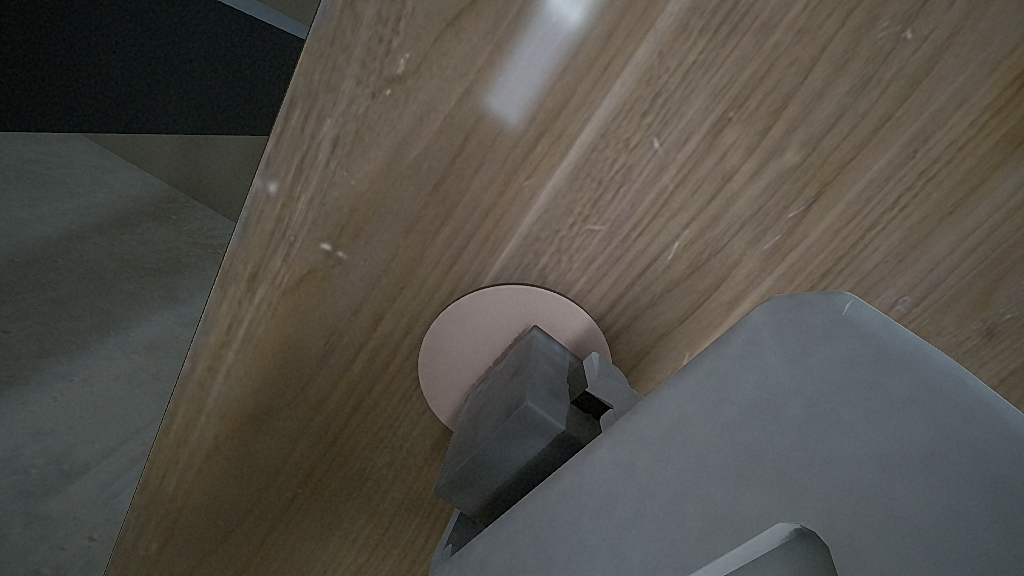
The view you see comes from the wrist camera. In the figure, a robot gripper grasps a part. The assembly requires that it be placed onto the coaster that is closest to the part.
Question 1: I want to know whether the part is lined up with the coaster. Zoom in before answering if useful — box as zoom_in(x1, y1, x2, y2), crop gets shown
zoom_in(300, 136, 740, 576)
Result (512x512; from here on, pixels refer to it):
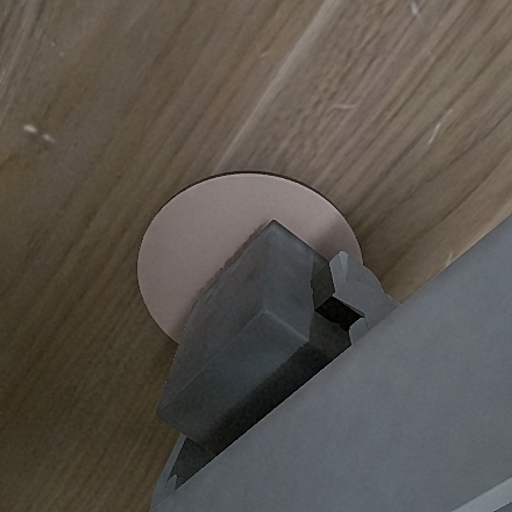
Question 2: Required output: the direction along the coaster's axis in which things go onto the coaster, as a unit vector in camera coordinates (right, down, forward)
[0.04, -0.36, 0.93]
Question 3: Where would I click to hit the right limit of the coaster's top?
(364, 280)
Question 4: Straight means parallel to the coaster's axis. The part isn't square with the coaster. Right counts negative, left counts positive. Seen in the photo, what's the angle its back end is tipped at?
4°
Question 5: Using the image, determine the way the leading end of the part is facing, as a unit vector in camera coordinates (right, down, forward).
[0.10, -0.36, 0.93]
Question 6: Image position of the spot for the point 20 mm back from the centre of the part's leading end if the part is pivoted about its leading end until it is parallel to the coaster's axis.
(287, 338)
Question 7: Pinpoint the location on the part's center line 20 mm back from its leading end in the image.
(283, 337)
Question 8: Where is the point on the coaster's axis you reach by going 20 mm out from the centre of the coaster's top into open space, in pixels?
(247, 309)
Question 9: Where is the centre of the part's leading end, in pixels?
(284, 303)
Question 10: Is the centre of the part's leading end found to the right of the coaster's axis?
yes
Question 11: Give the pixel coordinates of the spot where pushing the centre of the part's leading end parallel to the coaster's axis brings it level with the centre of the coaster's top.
(283, 279)
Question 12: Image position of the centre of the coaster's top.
(249, 280)
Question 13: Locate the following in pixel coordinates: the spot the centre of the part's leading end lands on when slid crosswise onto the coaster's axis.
(248, 303)
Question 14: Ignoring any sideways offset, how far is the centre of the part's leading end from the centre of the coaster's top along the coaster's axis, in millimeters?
16.1 mm
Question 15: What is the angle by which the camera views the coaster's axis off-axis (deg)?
34°
